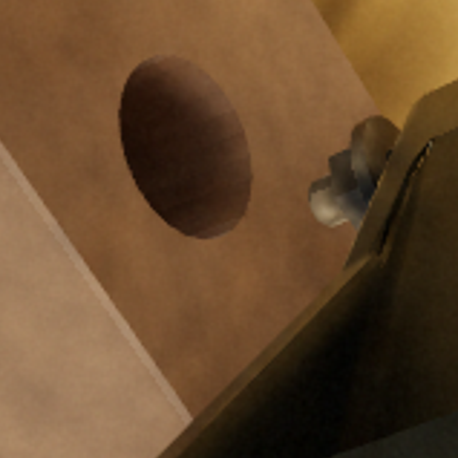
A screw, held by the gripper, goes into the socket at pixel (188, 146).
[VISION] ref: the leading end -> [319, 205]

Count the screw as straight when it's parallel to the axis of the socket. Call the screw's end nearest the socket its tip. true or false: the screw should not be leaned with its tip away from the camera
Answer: false
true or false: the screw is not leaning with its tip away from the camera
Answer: true
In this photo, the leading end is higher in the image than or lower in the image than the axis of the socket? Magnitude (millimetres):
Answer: 8.3 mm lower
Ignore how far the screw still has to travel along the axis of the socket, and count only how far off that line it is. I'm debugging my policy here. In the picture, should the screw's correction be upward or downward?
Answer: Upward
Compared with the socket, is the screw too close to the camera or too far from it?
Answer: Too far
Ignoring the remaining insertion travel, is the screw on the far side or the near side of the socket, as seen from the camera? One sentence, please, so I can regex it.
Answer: It is on the far side.
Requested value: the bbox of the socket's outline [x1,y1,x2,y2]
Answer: [118, 55, 252, 239]
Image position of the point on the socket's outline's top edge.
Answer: [155, 55]
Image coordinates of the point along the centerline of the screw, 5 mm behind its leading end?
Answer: [369, 184]
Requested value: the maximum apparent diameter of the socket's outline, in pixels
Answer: 193
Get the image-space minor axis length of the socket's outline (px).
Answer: 121
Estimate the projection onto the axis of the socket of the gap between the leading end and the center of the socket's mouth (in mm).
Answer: 6.1
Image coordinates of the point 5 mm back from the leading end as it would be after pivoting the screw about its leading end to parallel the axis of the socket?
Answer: [366, 188]
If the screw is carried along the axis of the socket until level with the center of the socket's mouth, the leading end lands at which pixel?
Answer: [264, 224]
